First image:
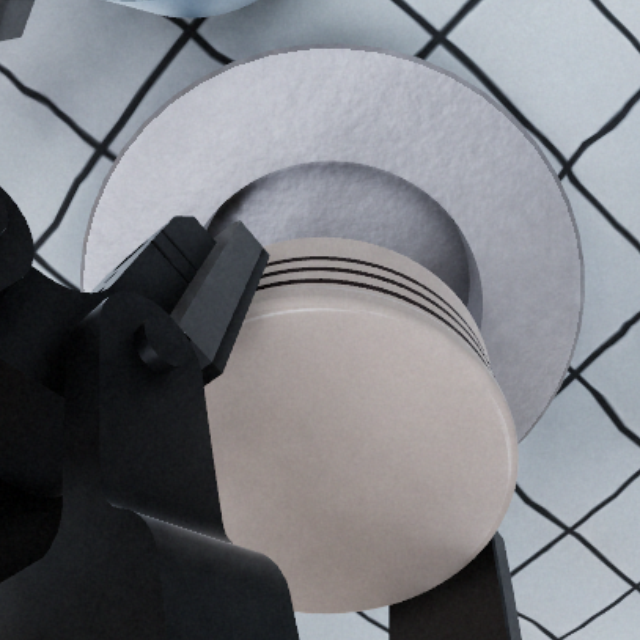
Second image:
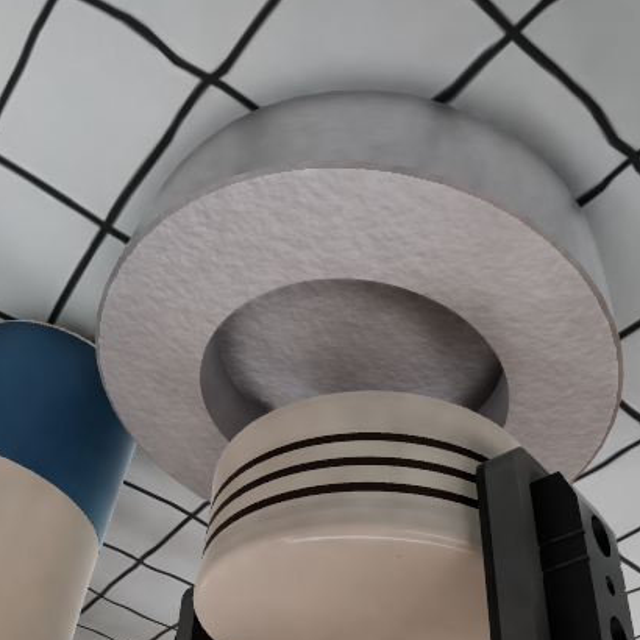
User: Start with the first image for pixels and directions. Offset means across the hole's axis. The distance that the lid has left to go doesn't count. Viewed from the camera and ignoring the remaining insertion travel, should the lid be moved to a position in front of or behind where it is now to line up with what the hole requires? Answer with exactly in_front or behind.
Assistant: in_front
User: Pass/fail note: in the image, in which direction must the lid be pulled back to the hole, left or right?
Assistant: Right
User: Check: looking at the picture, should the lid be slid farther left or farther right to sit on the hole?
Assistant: Farther right
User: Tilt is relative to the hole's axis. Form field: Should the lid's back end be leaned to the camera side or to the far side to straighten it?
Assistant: The back end should be leaned 4° to the camera side.
